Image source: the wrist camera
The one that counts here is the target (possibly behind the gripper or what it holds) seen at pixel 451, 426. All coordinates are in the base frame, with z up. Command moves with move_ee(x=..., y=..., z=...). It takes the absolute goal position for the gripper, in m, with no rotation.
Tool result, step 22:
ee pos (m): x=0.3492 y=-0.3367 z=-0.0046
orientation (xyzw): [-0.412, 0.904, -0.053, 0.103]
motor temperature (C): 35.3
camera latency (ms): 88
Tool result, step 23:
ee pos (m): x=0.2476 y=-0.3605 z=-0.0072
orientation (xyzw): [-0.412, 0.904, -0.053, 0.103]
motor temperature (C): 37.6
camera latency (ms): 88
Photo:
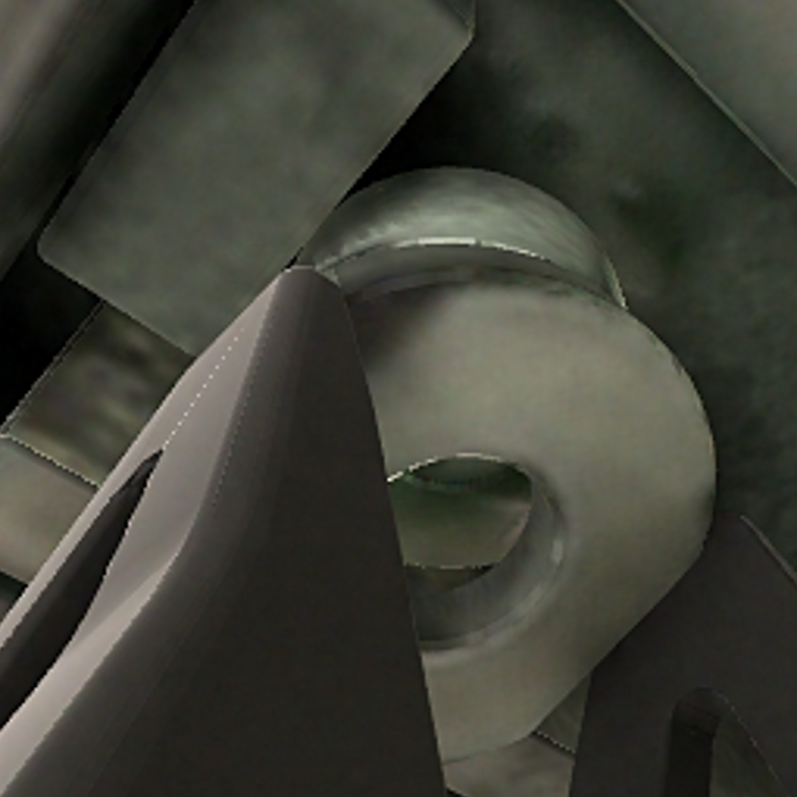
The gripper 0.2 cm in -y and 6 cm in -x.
move_ee(x=0.1876, y=-0.3625, z=-0.0072)
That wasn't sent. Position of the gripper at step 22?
x=0.3492 y=-0.3367 z=-0.0046
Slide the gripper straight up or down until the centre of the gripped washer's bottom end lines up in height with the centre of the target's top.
move_ee(x=0.2476, y=-0.3605, z=-0.0236)
